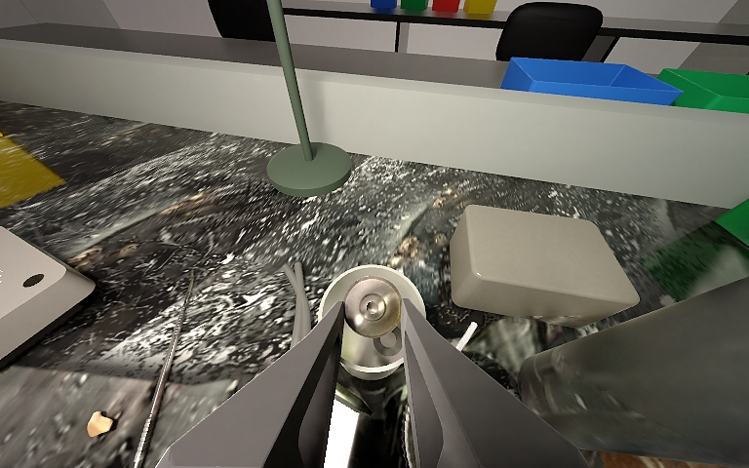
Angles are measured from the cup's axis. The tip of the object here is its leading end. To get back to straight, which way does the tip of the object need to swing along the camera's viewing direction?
Toward the camera

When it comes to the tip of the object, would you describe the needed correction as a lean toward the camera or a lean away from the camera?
Toward
